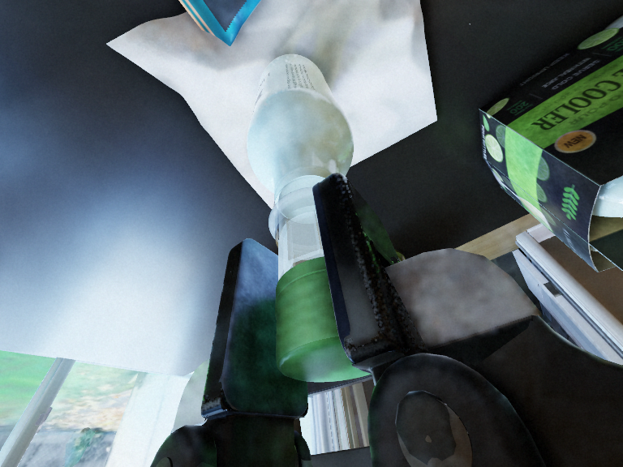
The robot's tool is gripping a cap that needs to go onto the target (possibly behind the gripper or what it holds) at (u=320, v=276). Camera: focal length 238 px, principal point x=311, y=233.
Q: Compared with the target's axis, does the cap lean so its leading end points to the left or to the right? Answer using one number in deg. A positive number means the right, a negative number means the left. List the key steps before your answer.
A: Leading end at x=328, y=288
10 mm back along its center line: x=334, y=328
If it were straight, that would be at x=335, y=328
The difference has a component of 0.5 px to the left
At about 4.59 px/mm, that's 0.5 / 4.59 = 0.1 mm
Its tail end leans asin(0.1 / 10) = 1° that way, so its leading end points to the right
So: 1

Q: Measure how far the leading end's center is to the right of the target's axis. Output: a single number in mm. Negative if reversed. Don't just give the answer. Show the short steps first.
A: Leading end at x=328, y=288, target at x=320, y=276
Gap along the axis ≈ 2.9 mm
Pushed straight on, it lands at x=326, y=279
Its miss has a component of 6.2 px to the right
Scale that way ≈ 3.94 px/mm
Offset = 6.2 / 3.94 = 1.6 mm
So: 1.6

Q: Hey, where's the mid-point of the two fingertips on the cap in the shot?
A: x=304, y=233

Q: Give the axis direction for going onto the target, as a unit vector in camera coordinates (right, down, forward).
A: [-0.10, -0.71, 0.70]

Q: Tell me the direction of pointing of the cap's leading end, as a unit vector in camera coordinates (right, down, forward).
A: [-0.09, -0.70, 0.71]

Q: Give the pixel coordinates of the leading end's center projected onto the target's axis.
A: x=321, y=286

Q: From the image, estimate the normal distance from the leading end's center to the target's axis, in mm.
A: 2.3 mm
